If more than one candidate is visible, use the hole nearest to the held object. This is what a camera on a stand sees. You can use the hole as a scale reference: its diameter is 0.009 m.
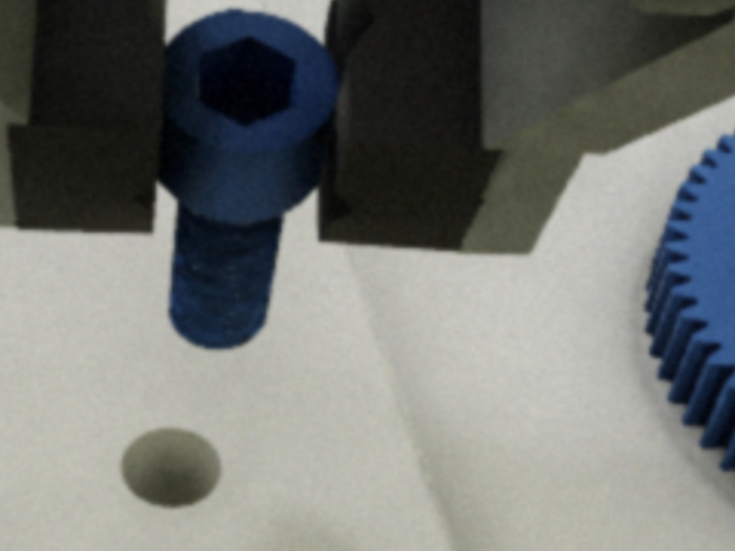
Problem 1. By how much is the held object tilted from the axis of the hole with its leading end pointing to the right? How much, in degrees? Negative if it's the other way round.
-2

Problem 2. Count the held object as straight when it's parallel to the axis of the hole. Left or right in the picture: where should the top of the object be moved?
Left

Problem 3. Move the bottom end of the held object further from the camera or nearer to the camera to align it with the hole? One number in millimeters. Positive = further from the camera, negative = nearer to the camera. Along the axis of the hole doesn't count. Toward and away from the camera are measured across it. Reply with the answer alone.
-0.3

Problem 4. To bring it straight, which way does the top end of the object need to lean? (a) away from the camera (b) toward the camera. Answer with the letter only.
a

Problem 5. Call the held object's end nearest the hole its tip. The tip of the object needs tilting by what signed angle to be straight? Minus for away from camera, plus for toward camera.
+9°

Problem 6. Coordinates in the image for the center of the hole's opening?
(171, 466)

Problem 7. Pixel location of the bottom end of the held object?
(217, 309)

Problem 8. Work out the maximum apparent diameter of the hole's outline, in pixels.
99

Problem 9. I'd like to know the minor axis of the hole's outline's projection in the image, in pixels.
78

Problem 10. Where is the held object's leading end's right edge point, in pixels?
(268, 312)

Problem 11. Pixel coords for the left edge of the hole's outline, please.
(121, 463)

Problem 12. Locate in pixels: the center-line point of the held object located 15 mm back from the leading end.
(232, 197)

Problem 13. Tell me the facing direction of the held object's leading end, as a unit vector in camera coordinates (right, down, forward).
[-0.03, 0.46, 0.89]

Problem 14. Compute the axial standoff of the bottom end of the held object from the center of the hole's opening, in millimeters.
21.0

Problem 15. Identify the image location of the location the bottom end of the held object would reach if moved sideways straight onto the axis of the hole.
(177, 309)

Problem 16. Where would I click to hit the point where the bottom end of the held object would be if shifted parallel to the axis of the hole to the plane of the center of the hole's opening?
(207, 465)
